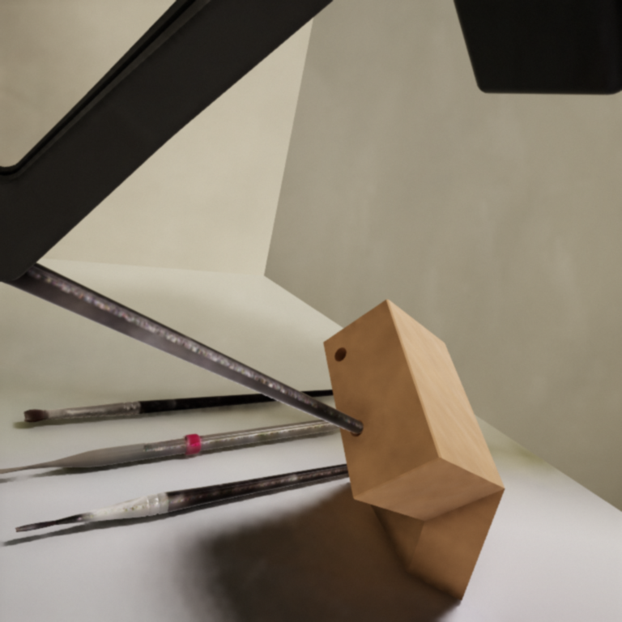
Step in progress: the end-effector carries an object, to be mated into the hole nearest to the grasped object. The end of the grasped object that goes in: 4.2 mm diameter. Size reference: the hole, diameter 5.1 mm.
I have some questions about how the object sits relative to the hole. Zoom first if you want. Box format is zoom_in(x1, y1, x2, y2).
zoom_in(280, 340, 430, 490)
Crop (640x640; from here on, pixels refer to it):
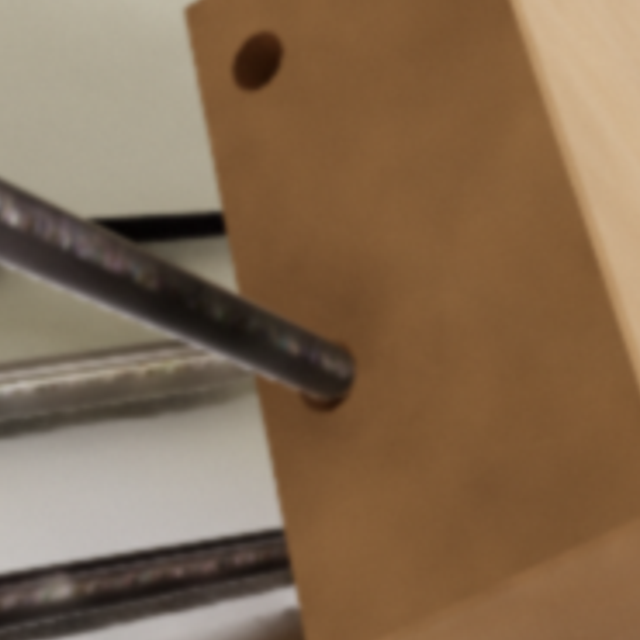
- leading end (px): (343, 378)
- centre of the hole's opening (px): (326, 376)
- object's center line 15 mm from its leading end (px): (198, 311)
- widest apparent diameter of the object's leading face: 55 px
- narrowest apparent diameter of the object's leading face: 42 px
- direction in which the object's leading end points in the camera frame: [0.66, 0.43, 0.62]
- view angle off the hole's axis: 42°
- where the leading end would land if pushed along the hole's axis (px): (397, 403)
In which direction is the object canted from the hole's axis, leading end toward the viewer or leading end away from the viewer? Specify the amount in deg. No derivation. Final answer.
1° away
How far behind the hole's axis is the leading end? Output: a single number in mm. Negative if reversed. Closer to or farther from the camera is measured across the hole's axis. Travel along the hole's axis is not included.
-6.8
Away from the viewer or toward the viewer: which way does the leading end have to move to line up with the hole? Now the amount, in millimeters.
6.8 mm away
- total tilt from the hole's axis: 1°
